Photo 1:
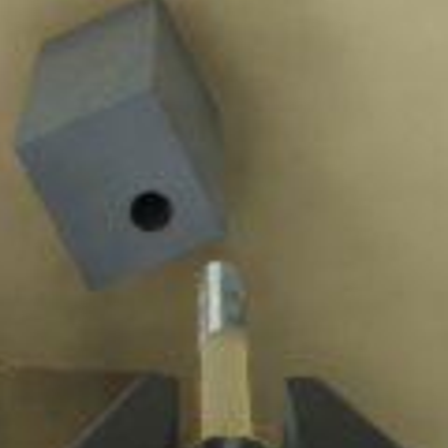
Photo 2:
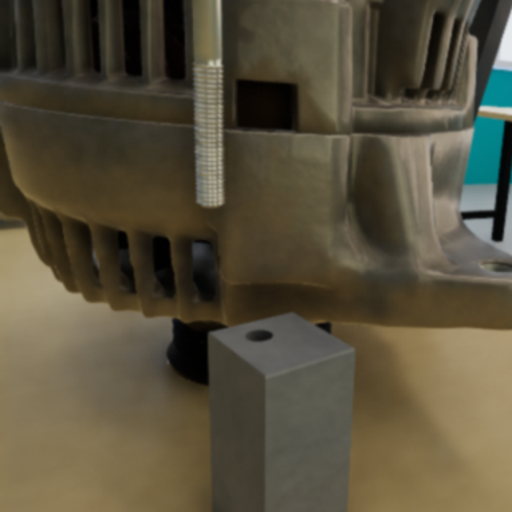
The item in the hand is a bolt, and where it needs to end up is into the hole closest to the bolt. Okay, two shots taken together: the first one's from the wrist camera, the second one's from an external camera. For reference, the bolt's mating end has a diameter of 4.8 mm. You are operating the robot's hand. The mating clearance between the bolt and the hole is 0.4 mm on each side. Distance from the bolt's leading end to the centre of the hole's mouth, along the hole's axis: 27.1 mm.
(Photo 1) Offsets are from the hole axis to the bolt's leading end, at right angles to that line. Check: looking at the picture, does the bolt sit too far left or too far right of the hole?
Too far right

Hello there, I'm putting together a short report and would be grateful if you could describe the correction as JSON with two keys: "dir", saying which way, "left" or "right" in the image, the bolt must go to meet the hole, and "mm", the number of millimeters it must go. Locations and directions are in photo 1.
{"dir": "left", "mm": 8.5}

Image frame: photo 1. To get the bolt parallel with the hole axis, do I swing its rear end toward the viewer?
No

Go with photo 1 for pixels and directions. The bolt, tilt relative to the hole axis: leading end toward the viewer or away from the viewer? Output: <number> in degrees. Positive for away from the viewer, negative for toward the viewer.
+7

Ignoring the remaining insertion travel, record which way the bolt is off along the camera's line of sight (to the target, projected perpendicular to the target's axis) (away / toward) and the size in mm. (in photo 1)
Toward, 2.7 mm

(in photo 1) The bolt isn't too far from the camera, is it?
No, it isn't.
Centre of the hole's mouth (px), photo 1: x=151, y=211
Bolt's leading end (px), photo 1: x=221, y=279
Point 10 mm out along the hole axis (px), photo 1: x=149, y=241
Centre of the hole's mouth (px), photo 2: x=259, y=335
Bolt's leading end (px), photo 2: x=210, y=205
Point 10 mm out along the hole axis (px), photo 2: x=259, y=288
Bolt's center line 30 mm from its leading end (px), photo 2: x=207, y=26
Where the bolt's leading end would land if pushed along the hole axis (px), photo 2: x=213, y=344
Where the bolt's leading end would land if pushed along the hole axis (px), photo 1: x=218, y=192

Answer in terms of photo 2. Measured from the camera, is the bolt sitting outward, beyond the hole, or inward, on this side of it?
Inward
